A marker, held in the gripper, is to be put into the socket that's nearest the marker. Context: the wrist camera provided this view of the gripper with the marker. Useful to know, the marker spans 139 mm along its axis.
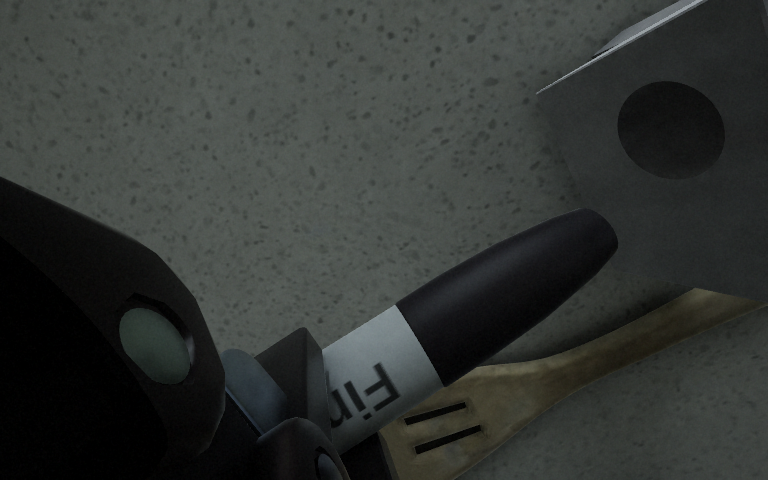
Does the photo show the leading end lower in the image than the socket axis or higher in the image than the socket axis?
lower
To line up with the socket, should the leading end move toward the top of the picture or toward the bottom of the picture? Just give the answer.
up
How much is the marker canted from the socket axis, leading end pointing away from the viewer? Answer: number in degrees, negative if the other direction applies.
-1
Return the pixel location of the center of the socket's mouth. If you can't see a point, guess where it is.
(664,133)
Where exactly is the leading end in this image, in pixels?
(594,231)
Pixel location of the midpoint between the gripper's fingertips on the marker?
(306,412)
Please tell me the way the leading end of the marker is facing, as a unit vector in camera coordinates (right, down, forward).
[0.85, -0.51, 0.09]
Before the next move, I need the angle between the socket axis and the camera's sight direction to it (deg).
41 deg
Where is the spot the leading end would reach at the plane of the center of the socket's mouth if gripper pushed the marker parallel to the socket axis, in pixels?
(690,167)
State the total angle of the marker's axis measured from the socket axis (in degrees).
1 deg
